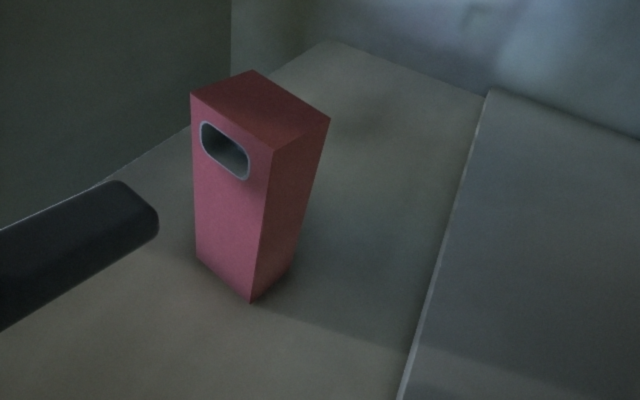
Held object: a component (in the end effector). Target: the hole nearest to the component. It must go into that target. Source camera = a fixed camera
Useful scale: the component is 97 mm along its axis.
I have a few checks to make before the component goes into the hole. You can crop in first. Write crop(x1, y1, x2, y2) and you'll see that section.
crop(0, 30, 350, 380)
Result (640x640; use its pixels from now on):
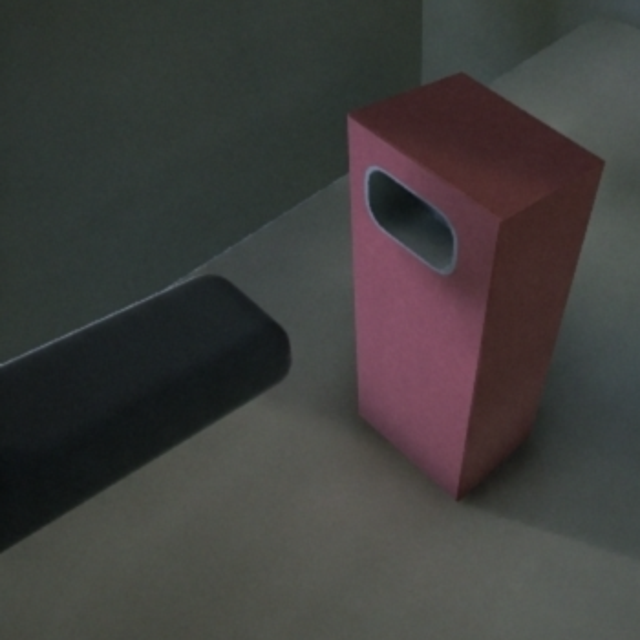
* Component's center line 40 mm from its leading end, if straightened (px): (12, 452)
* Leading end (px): (261, 317)
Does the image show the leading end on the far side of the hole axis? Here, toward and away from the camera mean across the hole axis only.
Yes
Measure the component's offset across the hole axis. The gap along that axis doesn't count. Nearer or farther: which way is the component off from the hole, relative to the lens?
Farther
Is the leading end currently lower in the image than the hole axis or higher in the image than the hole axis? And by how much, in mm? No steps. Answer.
Lower, 3.1 mm
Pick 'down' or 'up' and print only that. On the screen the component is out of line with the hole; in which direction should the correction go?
up
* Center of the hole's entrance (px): (409, 221)
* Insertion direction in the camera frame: [0.60, -0.48, 0.64]
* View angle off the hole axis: 58°
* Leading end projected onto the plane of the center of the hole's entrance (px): (402, 242)
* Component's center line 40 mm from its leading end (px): (10, 450)
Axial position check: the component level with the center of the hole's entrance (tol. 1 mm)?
No
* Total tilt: 1°
